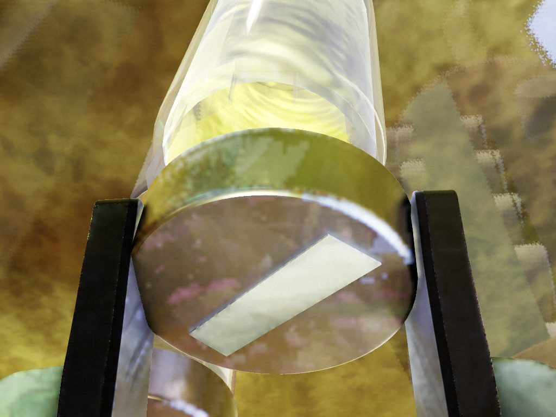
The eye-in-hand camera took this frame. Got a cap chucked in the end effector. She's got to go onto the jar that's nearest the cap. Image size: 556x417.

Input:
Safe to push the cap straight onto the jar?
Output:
No. Tilt the cap's back end 6 deg closer to the camera, pivoting on its leading end. Move the cap 3 mm left and 5 mm closer to the camera. Then push it straight on.
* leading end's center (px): (276, 236)
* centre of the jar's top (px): (263, 201)
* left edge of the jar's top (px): (145, 192)
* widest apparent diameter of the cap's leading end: 274 px
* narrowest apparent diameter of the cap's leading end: 191 px
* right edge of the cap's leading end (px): (412, 245)
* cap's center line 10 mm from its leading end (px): (274, 282)
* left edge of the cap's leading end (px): (140, 227)
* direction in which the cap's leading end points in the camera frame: [0.03, -0.69, 0.72]
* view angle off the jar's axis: 37 deg
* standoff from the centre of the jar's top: 3 mm
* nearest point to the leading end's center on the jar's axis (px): (262, 211)
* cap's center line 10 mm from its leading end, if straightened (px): (274, 277)
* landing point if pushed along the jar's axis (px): (277, 226)
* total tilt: 6 deg
